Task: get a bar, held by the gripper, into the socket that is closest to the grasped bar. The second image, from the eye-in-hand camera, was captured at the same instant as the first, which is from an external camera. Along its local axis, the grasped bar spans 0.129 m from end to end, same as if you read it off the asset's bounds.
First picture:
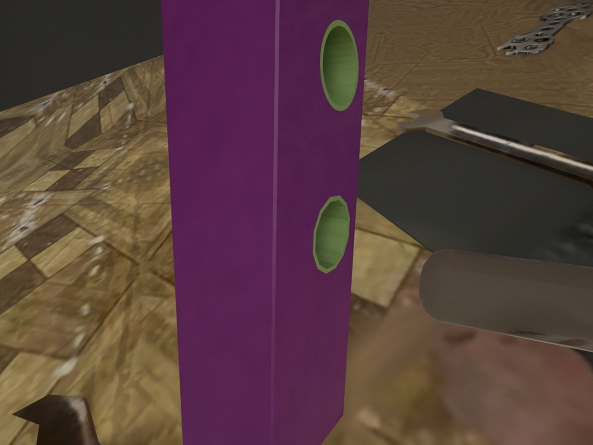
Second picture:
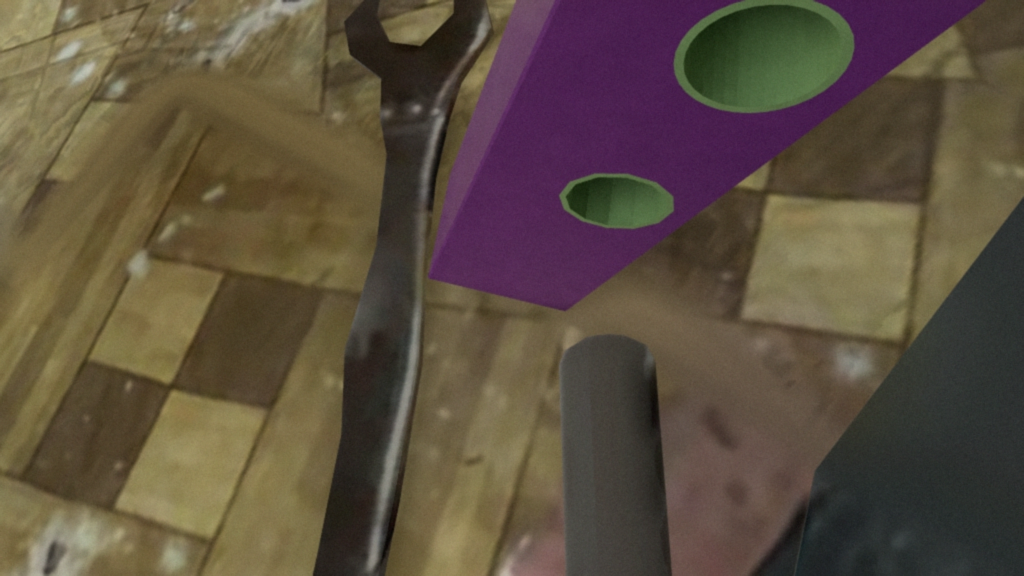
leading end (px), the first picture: (418, 280)
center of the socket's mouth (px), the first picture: (332, 234)
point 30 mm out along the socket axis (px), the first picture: (437, 253)
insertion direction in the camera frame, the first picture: [-0.83, -0.14, 0.53]
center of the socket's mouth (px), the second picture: (616, 203)
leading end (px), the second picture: (606, 335)
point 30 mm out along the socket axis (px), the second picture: (600, 343)
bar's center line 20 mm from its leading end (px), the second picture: (610, 434)
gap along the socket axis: 25.0 mm
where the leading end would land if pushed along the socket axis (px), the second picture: (618, 228)
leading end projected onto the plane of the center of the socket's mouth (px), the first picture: (338, 262)
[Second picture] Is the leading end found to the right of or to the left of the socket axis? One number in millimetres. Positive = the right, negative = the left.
1.0
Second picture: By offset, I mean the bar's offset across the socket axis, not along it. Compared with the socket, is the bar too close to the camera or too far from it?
Too far
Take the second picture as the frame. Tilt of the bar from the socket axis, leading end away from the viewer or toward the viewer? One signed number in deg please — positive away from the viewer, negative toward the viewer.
-4
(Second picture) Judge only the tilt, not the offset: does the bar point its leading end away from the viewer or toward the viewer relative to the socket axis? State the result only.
toward
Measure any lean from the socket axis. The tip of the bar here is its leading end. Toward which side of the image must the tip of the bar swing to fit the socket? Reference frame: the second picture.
Right
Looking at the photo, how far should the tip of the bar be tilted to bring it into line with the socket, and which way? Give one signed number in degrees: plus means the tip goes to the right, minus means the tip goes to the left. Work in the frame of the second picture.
9°
